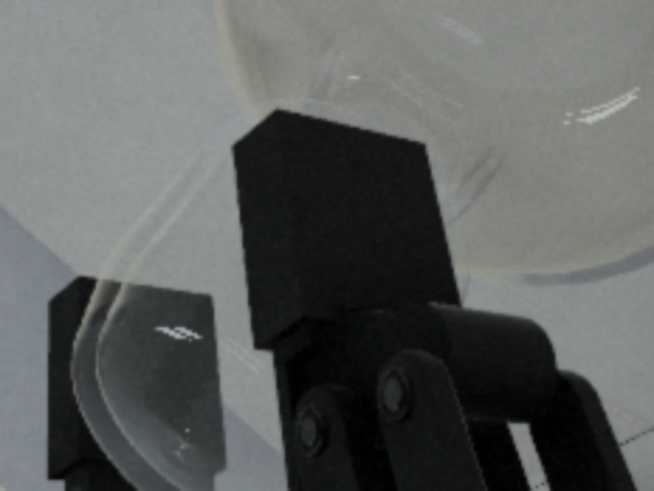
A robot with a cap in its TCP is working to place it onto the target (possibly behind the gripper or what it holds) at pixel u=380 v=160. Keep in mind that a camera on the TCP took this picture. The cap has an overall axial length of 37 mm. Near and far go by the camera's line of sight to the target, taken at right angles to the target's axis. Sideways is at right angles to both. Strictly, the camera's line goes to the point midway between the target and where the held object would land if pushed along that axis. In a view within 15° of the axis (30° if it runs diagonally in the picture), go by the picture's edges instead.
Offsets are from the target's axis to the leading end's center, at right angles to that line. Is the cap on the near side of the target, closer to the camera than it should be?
Yes
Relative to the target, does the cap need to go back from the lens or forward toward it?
Back from the lens, 2.1 mm.
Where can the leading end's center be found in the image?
(336, 215)
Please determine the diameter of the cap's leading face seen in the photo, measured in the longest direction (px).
292 px
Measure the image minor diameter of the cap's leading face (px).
202 px
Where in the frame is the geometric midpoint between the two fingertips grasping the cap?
(223, 239)
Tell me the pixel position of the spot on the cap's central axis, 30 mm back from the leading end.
(212, 397)
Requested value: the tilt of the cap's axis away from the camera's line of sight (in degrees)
45°
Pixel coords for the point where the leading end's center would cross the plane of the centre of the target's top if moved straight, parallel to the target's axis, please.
(381, 146)
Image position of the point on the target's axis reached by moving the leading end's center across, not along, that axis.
(336, 231)
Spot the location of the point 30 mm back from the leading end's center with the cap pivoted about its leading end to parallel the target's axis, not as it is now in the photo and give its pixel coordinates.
(219, 398)
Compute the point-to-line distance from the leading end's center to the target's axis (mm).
2.3 mm
